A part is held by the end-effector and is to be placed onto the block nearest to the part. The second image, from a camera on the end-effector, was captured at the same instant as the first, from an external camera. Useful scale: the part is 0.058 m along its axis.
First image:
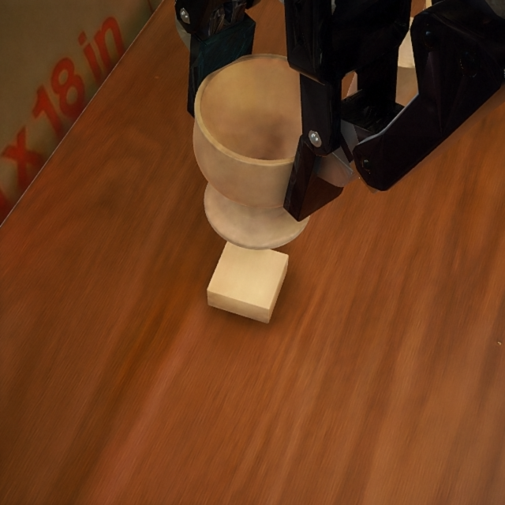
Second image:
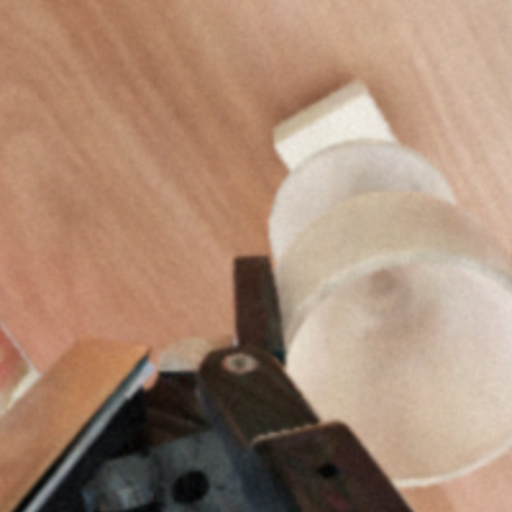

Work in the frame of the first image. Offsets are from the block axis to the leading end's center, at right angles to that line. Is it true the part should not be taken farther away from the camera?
Yes
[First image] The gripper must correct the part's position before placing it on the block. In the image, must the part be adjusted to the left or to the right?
To the left
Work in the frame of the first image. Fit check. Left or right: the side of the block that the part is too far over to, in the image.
Right
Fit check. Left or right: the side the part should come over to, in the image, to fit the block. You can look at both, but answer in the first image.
Left
